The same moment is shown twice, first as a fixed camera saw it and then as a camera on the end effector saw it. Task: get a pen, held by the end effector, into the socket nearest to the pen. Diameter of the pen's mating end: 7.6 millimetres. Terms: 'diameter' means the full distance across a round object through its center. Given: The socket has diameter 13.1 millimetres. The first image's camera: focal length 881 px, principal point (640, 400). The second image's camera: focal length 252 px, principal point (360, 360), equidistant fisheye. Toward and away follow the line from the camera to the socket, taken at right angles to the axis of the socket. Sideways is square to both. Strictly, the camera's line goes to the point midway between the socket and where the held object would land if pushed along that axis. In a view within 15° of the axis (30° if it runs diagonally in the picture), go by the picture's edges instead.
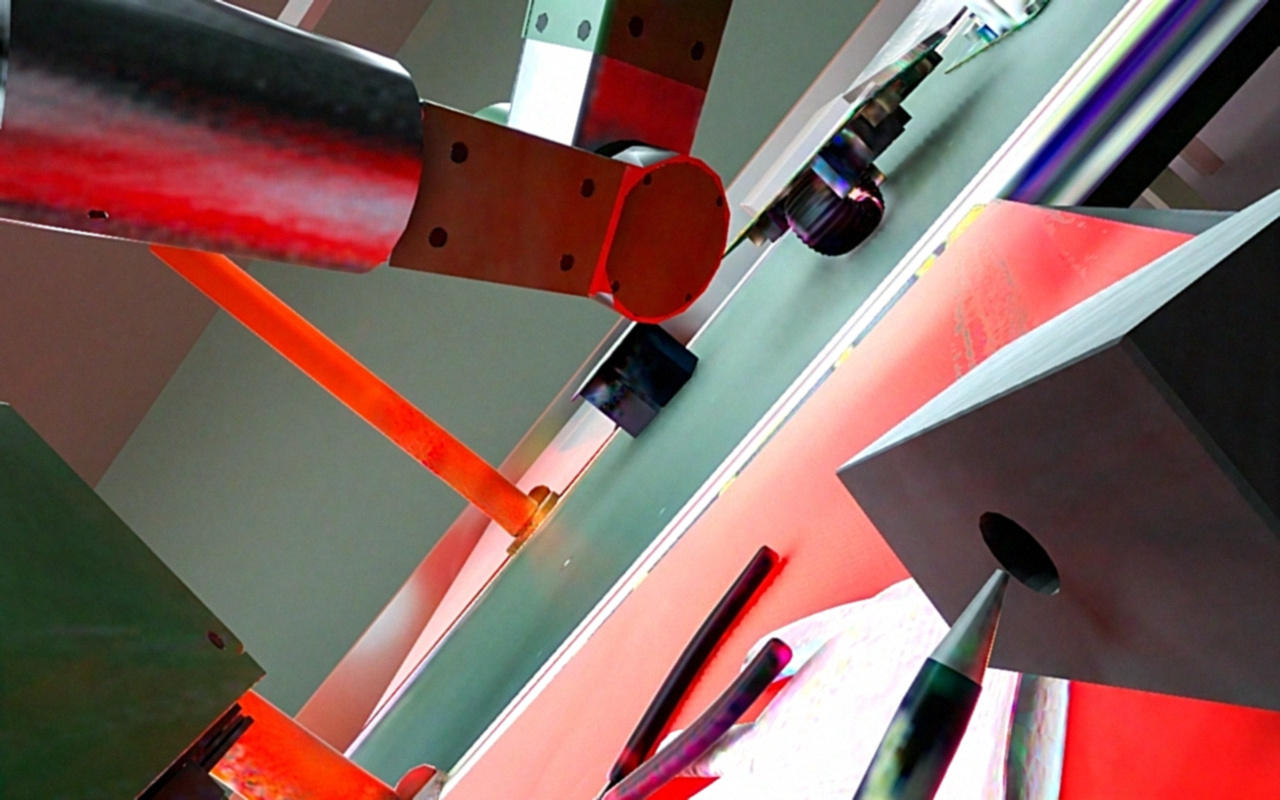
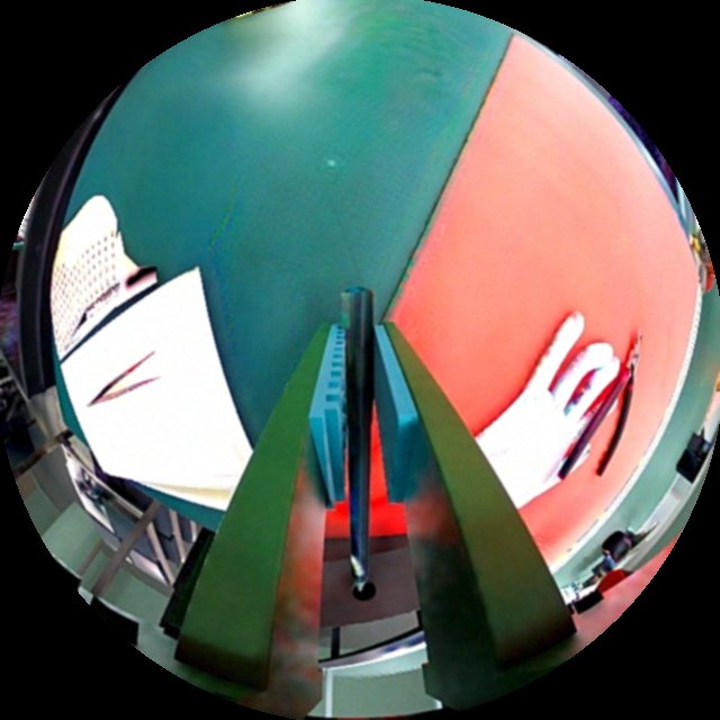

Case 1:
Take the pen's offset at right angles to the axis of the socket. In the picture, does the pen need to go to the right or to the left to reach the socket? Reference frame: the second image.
It needs to go to the right.
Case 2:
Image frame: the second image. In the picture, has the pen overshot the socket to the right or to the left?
It has overshot to the left.
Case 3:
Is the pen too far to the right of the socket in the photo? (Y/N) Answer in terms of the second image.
N
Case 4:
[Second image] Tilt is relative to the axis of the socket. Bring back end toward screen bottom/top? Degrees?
Toward screen bottom, 25°
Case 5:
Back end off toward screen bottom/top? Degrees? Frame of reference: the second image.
Toward screen top, 25°
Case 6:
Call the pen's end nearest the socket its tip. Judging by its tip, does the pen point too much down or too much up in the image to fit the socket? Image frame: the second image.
down
